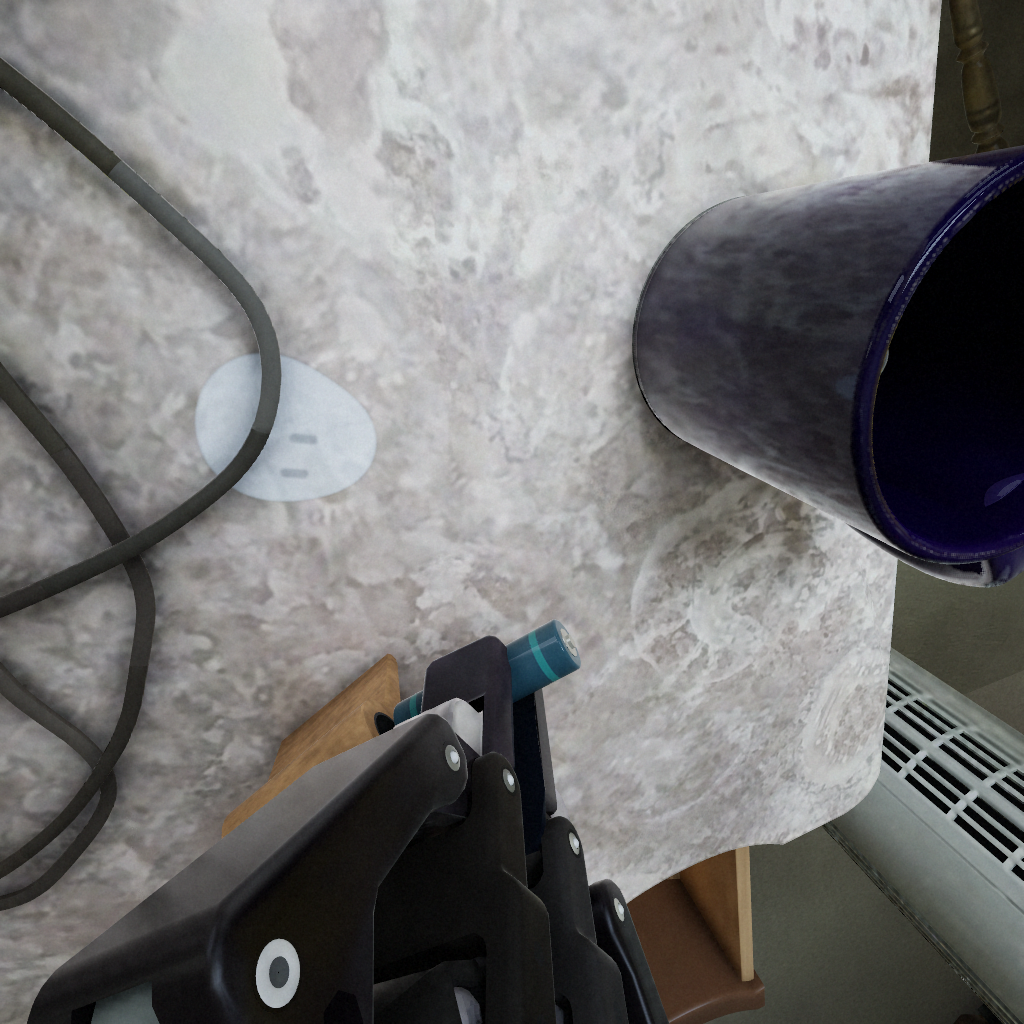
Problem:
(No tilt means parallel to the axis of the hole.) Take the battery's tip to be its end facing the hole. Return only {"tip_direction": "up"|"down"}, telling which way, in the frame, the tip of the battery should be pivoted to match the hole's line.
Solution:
{"tip_direction": "down"}

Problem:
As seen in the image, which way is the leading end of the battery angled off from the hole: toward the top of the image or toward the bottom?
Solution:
top

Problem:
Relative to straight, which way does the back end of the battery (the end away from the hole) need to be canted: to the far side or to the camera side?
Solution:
Far side

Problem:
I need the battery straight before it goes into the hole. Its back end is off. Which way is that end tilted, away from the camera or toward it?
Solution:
Toward the camera.

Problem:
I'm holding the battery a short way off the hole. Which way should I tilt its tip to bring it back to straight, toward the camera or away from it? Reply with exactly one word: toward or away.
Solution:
toward

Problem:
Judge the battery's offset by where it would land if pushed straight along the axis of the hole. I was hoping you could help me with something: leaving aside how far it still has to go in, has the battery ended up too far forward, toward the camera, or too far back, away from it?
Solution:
forward

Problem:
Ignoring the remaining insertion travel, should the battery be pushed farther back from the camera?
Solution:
Yes.
